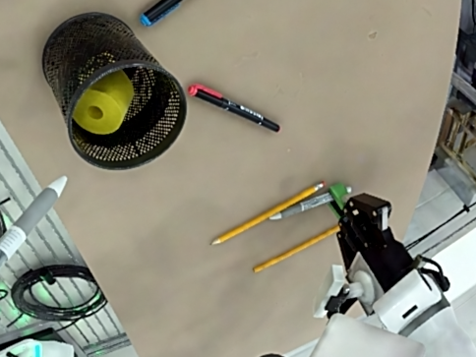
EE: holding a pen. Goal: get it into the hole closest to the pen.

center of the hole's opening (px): (95, 112)
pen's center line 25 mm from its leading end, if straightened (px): (48, 207)
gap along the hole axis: 68 mm
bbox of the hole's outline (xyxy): [87, 105, 103, 119]
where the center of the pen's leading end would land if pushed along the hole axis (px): (100, 112)
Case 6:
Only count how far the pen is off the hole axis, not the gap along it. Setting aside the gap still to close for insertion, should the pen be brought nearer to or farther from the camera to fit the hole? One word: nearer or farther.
farther
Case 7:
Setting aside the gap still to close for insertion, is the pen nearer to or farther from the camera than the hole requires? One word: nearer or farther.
nearer
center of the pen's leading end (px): (64, 177)
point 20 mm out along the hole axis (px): (85, 129)
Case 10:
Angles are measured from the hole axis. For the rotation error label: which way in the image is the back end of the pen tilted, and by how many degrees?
Left, 9°
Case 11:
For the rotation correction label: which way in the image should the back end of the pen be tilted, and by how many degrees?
Right, 9°
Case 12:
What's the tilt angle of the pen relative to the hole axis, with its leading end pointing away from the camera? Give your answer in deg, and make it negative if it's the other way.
0
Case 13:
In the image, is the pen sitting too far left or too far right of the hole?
Right
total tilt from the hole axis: 9 degrees
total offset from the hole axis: 4 mm
